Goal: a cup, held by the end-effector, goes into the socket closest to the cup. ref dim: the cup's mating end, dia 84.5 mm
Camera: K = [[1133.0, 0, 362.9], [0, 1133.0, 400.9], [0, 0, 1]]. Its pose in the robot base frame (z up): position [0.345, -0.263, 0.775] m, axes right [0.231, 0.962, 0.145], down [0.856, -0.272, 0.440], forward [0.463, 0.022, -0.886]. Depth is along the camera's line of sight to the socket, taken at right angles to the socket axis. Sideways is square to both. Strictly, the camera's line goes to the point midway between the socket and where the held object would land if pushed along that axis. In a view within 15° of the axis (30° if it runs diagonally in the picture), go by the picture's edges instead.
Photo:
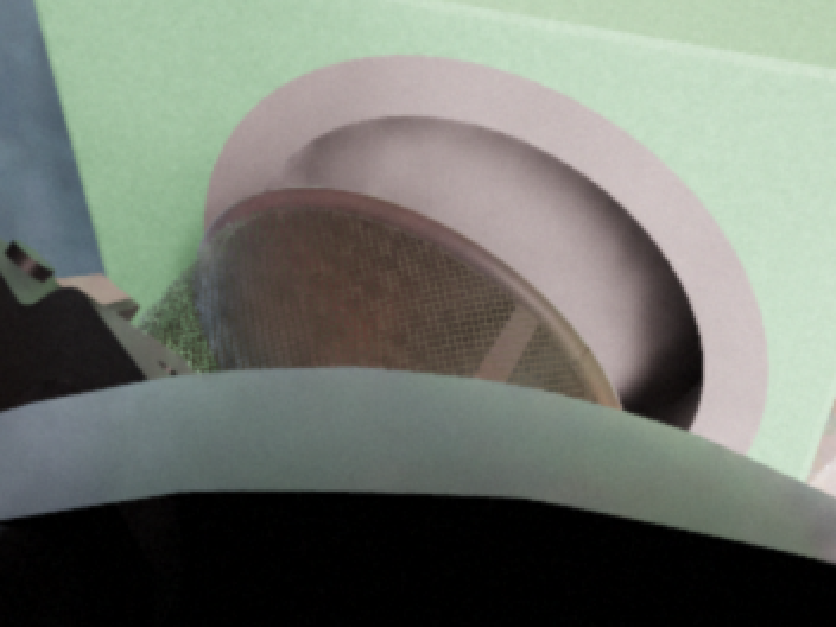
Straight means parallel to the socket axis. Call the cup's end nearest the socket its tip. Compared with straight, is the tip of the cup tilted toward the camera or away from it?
The tip is tilted 7° toward the camera.
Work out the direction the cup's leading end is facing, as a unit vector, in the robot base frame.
[-0.24, 0.68, -0.69]
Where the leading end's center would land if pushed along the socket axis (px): (434, 333)
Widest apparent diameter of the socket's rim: 488 px
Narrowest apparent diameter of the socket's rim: 343 px
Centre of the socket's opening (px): (459, 334)
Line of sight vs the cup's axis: 57°
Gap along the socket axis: 13.9 mm
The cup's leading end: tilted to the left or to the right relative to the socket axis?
Right
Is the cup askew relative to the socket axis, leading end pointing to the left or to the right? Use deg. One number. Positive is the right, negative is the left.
2
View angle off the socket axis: 46°
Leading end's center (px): (402, 382)
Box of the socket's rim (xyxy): [250, 116, 702, 504]
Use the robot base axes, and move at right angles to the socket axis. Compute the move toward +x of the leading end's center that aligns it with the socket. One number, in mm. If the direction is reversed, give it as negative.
-0.1
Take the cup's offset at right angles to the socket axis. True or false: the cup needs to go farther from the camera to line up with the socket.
False
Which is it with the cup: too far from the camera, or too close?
Too far from the camera, 3.5 mm.
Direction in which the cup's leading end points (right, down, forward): [0.50, -0.69, 0.52]
